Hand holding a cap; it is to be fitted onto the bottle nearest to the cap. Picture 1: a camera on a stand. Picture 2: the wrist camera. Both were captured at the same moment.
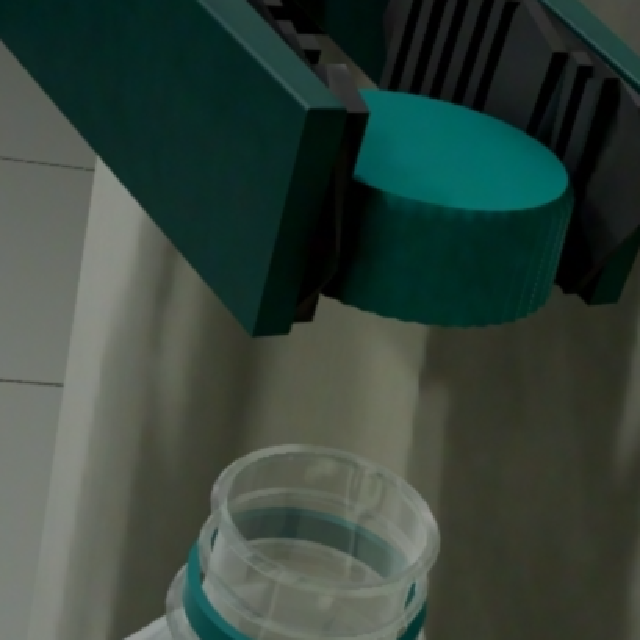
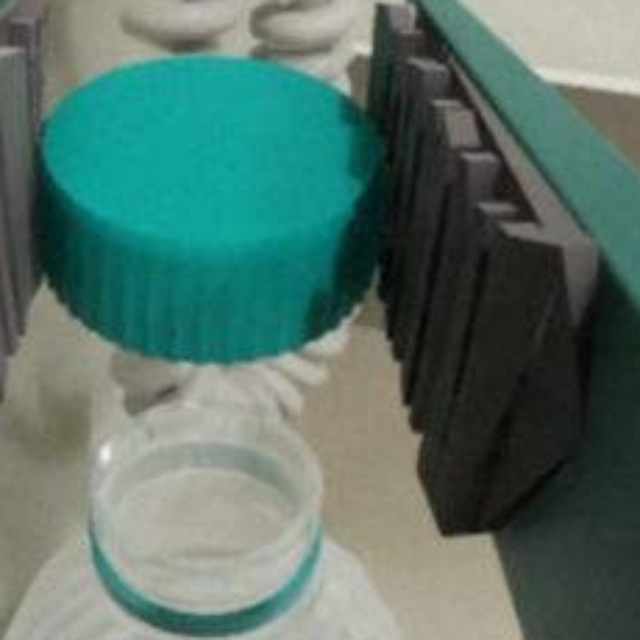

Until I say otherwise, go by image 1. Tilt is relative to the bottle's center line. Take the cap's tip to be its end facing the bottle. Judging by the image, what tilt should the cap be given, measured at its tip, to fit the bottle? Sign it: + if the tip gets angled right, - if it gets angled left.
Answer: -3°
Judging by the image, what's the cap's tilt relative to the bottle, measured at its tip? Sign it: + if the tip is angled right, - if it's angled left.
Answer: 3°
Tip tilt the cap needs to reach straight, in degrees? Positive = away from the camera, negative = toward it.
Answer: +3°
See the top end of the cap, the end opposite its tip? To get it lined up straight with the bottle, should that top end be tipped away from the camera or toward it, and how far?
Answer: Toward the camera, 3 degrees.
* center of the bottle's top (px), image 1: [328, 511]
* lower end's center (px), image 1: [405, 252]
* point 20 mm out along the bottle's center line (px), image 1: [367, 373]
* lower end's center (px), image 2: [208, 239]
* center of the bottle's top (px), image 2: [205, 476]
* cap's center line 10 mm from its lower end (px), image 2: [211, 152]
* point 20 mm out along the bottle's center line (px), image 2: [207, 362]
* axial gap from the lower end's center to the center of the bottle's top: 35.9 mm
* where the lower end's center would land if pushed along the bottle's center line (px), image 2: [205, 472]
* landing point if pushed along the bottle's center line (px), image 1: [331, 514]
